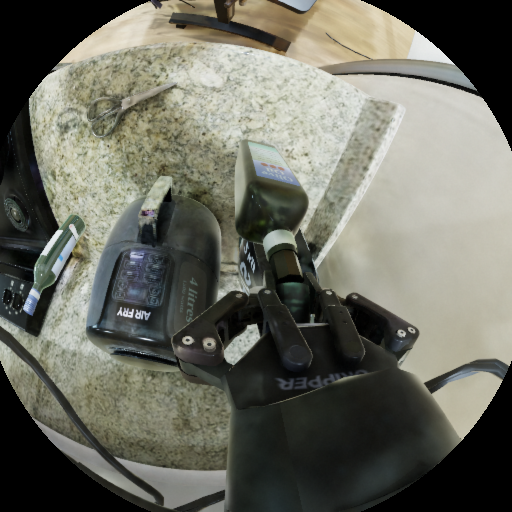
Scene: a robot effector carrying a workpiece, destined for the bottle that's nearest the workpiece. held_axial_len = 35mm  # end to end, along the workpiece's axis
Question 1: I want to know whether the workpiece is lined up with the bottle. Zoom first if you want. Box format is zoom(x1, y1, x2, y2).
zoom(230, 250, 330, 350)
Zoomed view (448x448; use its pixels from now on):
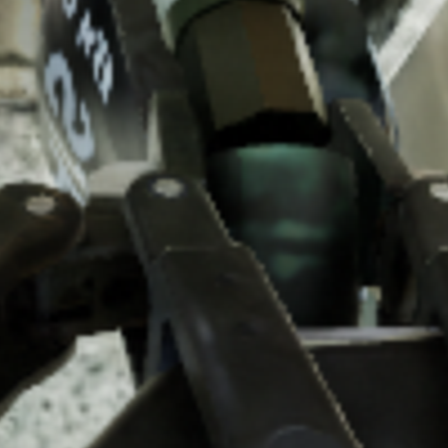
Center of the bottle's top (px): x=267, y=148
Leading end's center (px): x=270, y=171
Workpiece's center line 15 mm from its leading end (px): x=272, y=251
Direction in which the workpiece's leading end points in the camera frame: [0.04, -0.90, 0.44]
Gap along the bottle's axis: 4.8 mm
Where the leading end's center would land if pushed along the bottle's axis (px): x=265, y=149

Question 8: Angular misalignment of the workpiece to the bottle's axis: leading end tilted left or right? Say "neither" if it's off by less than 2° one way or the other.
Right

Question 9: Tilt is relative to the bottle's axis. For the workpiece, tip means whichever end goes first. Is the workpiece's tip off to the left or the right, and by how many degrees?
The right, 11.7°

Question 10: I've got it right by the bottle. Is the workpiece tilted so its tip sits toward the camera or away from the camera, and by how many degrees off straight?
Tip toward the camera, 13.8°

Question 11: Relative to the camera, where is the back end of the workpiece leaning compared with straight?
Away from the camera
